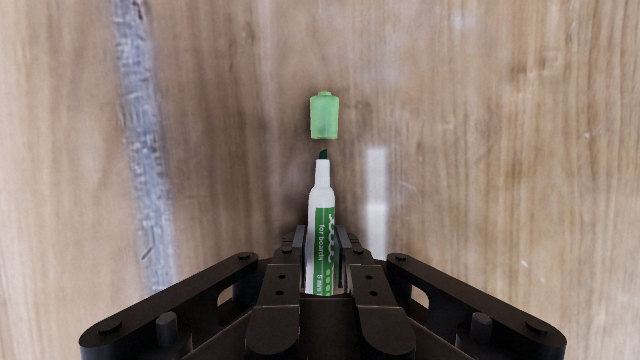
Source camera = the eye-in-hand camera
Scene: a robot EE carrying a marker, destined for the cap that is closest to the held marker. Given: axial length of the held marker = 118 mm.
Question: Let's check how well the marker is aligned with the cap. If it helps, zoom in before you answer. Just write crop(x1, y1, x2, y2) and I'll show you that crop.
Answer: crop(270, 110, 370, 210)
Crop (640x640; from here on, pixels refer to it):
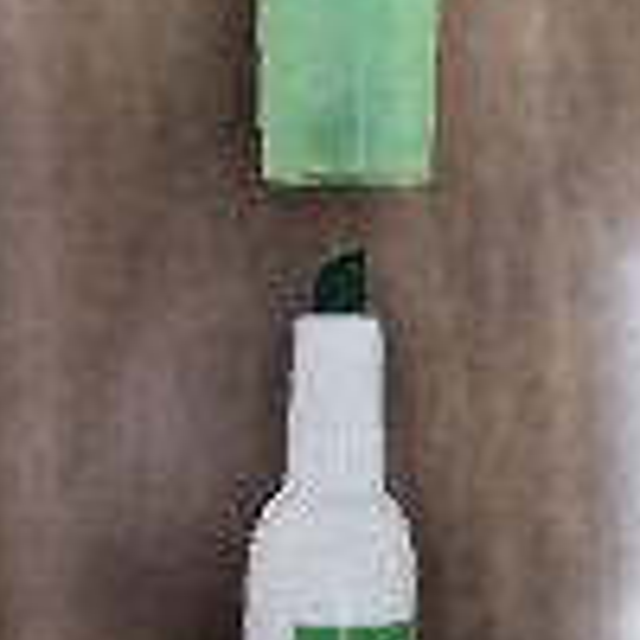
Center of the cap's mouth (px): (346,179)
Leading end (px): (348,247)
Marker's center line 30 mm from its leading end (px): (340,558)
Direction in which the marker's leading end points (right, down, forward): [0.03, -1.00, -0.08]
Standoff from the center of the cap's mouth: 6.3 mm
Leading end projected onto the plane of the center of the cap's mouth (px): (349,181)
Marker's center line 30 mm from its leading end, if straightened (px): (343,558)
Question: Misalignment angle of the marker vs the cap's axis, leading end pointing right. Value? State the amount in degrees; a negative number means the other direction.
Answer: 1
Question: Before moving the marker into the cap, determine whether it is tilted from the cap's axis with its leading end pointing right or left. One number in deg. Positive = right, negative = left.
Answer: 1
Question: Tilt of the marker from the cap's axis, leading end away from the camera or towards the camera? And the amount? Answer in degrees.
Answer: Away, 1°
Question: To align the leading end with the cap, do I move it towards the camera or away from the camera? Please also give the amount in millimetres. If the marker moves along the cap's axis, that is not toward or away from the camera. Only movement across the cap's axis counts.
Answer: Unclear from this view: probably between 28.0 mm towards and 2.0 mm away. I'd look again from closer, or from another side.
